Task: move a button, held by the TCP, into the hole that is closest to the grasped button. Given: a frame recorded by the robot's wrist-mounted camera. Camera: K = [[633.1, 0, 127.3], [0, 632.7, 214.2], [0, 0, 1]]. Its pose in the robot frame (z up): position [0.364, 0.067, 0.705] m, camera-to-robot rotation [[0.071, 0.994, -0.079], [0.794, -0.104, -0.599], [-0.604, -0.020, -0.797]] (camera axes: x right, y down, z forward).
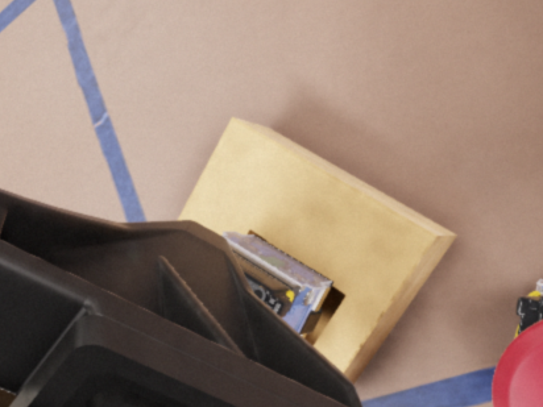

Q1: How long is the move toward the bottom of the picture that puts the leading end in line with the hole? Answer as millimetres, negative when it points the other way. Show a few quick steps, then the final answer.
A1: Leading end at (275, 294), hole at (272, 299)
Gap along the axis ≈ 2.0 mm
Pushed straight in, it lands at (277, 293)
Its miss has a component of 4.4 px toward the top of the picture
Scale that way ≈ 3.02 px/mm
Offset = 4.4 / 3.02 = 1.5 mm
Answer: 1.5
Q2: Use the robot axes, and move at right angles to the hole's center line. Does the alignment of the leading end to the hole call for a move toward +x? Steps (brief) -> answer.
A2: Move toward the bottom of the picture ≈ 1.5 mm, along [0.99, 0.15, 0.00]
Move away from the viewer ≈ 2.4 mm, along [0.15, -0.99, 0.00]
x: 1.5 × 0.99 + 2.4 × 0.15 = 1.8 mm
Answer: yes
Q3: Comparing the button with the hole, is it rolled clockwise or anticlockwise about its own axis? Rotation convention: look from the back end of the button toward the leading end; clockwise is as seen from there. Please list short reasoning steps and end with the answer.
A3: Across its leading end, its midline runs from (257, 329) to (293, 257)
Matched to the hole, that would run from (255, 327) to (296, 258)
So it's rolled about 5° anticlockwise
Answer: anticlockwise
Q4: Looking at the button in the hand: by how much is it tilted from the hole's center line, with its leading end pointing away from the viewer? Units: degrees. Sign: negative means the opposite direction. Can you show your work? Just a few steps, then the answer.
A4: Leading end at (275, 294)
10 mm back along its center line: (260, 296)
If it were straight, that would be at (262, 296)
The difference has a component of 2.0 px away from the viewer
At about 2.85 px/mm, that's 2.0 / 2.85 = 0.7 mm
Its back end leans asin(0.7 / 10) = 4° that way, so its leading end points toward the viewer
Answer: -4
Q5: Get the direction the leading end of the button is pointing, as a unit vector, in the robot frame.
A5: [0.01, 0.07, -1.00]
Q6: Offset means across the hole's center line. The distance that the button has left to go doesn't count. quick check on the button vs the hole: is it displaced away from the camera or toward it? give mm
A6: toward the camera, 2.4 mm
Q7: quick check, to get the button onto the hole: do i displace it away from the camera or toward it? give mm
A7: away from the camera, 2.4 mm
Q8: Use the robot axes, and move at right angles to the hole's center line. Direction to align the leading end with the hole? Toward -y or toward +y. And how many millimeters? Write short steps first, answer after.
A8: Move toward the bottom of the picture ≈ 1.5 mm, along [0.99, 0.15, 0.00]
Move away from the viewer ≈ 2.4 mm, along [0.15, -0.99, 0.00]
y: 1.5 × 0.15 + 2.4 × -0.99 = -2.2 mm
Answer: -y, 2.2 mm
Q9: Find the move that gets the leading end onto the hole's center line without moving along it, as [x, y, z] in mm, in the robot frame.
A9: [1.8, -2.1, 0.0]
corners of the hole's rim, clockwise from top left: (250, 229), (346, 295), (295, 373), (208, 302)
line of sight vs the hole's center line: 25°
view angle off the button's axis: 29°
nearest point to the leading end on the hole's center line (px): (269, 299)
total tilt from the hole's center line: 4°
